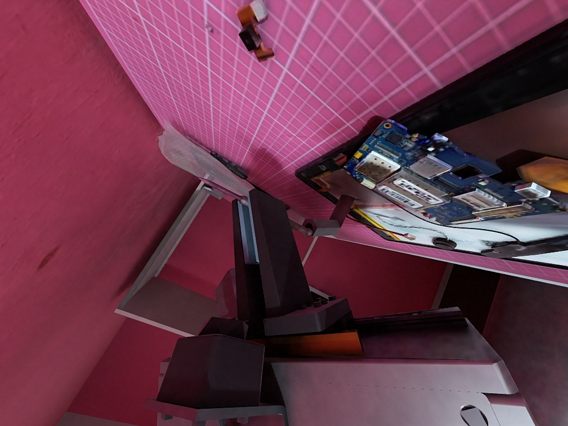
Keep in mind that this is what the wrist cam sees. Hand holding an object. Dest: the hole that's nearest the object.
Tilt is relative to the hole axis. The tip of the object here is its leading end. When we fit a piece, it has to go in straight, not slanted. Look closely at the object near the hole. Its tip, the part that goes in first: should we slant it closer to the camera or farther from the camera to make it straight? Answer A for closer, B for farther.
A
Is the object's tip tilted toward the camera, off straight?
No.
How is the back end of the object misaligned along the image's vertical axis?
Tilted up
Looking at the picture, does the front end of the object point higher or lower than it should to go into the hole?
lower
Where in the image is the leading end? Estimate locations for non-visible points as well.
(308, 232)
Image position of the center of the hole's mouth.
(308, 227)
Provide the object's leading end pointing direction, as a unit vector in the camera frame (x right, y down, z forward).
[0.57, 0.31, 0.76]
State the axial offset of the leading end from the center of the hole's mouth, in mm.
2.8 mm
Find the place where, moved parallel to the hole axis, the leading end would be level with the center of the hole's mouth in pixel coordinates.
(310, 232)
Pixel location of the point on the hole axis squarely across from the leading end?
(307, 227)
